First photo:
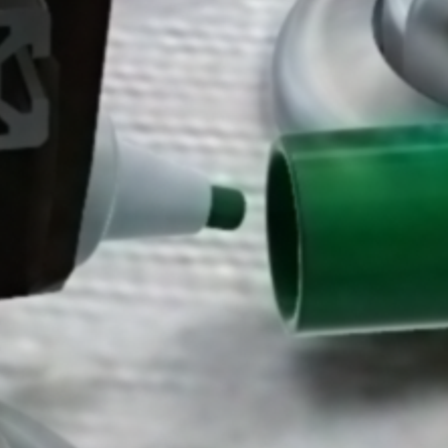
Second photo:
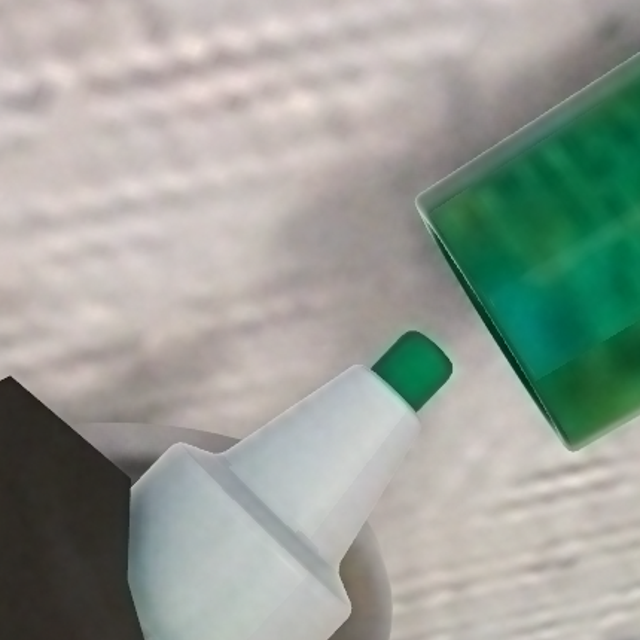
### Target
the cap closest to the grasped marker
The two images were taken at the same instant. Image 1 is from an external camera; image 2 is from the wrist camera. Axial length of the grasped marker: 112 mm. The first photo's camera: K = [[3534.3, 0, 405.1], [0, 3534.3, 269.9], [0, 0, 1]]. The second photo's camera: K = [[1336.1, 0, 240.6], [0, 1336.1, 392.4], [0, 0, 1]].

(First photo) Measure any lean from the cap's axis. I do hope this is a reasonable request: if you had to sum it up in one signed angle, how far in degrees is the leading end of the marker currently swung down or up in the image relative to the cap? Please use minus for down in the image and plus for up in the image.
-12°
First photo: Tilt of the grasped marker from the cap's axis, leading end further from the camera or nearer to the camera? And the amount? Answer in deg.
Further, 13 deg
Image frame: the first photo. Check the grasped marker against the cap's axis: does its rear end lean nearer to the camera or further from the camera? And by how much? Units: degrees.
Nearer, 13 deg
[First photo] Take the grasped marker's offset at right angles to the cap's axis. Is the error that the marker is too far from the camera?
Yes
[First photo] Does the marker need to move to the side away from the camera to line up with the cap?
No
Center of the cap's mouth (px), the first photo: (282, 235)
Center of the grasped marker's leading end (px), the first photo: (240, 210)
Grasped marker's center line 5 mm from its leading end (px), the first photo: (185, 202)
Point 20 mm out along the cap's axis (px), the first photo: (43, 251)
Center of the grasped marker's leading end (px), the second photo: (435, 347)
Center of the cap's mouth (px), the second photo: (490, 327)
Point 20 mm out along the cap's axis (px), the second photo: (198, 504)
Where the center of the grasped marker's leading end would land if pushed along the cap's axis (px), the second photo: (485, 316)
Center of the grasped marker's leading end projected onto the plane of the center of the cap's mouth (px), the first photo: (278, 208)
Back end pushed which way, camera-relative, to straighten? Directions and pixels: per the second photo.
Away from the camera.
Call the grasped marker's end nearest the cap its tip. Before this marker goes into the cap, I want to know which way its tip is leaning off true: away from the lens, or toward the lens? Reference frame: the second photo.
Away from the lens
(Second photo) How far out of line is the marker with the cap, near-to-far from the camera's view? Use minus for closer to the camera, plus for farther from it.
-2.5 mm
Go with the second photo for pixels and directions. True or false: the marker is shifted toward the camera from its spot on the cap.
True
